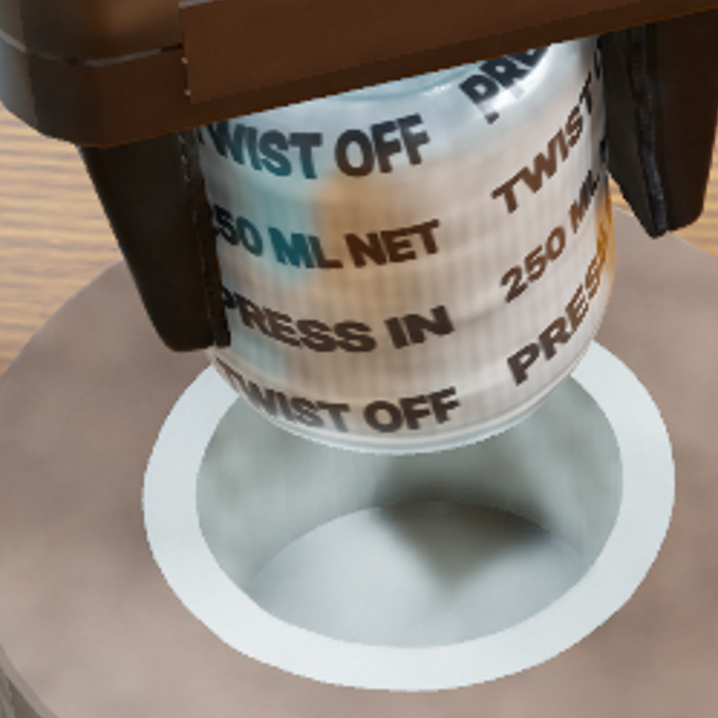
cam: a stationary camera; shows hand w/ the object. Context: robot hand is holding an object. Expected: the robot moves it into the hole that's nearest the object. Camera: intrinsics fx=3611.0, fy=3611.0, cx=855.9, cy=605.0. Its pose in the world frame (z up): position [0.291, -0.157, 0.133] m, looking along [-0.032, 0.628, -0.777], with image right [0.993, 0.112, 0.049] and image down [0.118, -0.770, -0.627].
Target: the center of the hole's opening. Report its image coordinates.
[410, 481]
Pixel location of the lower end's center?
[404, 298]
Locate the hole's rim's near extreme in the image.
[422, 648]
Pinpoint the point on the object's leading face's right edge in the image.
[607, 283]
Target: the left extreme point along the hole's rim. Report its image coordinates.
[193, 495]
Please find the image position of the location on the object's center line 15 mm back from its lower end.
[390, 175]
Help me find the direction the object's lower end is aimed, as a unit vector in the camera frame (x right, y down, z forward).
[-0.04, 0.53, 0.84]
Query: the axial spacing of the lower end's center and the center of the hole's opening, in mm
14.9
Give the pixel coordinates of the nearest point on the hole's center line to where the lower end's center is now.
[401, 352]
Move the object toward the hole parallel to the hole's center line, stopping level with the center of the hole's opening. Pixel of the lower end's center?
[413, 427]
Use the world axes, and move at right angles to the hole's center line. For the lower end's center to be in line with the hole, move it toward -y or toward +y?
-y
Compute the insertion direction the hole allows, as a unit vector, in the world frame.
[0.00, 0.00, -1.00]
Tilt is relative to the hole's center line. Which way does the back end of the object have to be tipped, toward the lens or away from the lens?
Away from the lens
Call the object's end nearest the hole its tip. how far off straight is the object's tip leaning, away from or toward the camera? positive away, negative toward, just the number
+6°
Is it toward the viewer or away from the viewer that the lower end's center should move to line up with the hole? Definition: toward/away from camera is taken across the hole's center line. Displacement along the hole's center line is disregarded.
Toward
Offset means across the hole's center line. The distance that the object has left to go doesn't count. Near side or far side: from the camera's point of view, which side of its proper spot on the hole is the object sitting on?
Far side
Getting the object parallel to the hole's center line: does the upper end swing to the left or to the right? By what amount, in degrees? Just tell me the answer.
1° right
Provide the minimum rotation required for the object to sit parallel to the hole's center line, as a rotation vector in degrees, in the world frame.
[-7, 0, 0]
